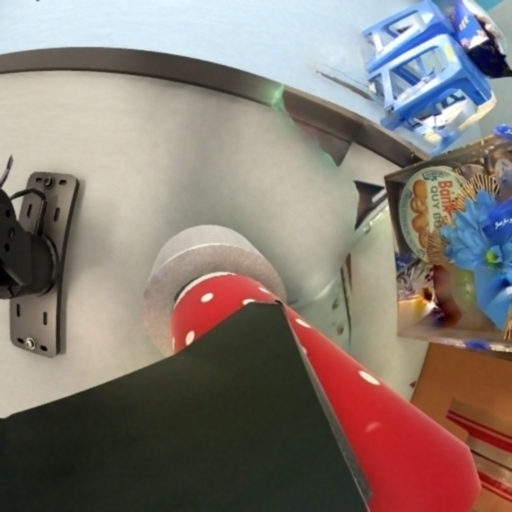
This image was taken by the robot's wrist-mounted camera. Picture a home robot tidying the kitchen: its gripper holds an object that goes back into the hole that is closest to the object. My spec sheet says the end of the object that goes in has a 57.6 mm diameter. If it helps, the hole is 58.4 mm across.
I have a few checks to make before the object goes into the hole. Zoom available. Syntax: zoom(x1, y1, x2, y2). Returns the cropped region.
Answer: zoom(100, 210, 320, 430)
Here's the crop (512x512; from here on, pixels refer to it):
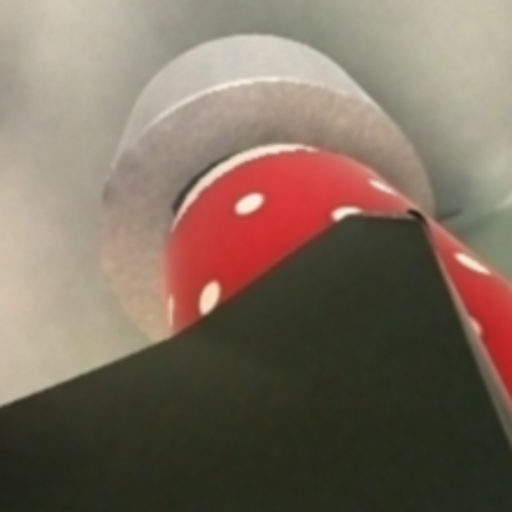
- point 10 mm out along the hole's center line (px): (276,267)
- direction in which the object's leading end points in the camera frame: [-0.38, -0.23, 0.90]
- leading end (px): (276,246)
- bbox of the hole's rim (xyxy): [162, 147, 376, 332]
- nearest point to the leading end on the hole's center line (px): (278,276)
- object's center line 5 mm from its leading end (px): (282,256)
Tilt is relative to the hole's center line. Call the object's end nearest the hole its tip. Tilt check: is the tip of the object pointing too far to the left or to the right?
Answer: left
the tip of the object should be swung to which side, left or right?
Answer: right
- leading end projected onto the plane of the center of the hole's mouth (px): (269,219)
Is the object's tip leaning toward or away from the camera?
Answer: It's leaning away from the camera.
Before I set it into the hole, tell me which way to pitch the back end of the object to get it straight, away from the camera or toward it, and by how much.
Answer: Away from the camera by 2°
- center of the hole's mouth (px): (271,248)
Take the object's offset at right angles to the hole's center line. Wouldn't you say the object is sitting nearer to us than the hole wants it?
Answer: Yes
